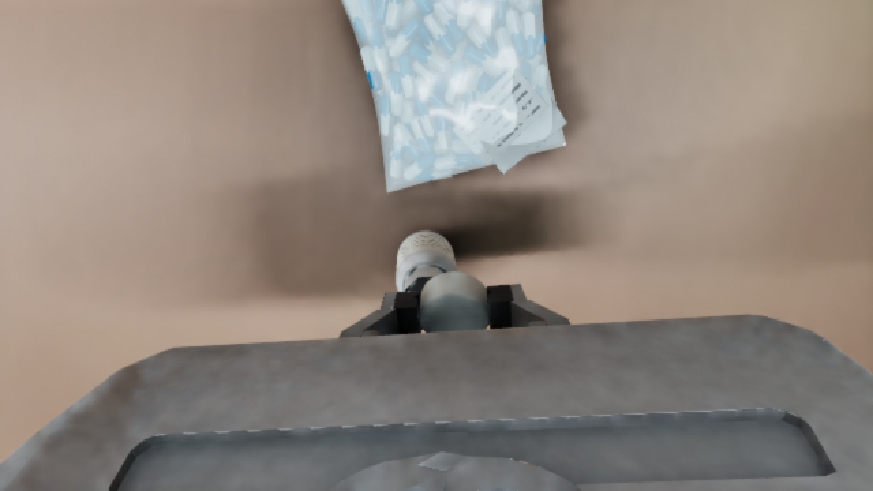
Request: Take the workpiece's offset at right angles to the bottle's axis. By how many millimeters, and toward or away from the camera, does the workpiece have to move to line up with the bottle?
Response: 6 mm away from the camera.
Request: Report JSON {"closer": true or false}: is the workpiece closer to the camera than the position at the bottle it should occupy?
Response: {"closer": true}
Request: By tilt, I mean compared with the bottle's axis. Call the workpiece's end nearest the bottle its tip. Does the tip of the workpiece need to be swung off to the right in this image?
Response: No.
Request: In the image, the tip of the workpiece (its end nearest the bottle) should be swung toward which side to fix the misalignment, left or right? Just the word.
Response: left
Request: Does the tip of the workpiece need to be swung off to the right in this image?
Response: No.
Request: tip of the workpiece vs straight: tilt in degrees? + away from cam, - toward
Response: -14°
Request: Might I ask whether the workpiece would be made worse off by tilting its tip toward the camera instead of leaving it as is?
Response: Yes
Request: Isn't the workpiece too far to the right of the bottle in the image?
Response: Yes
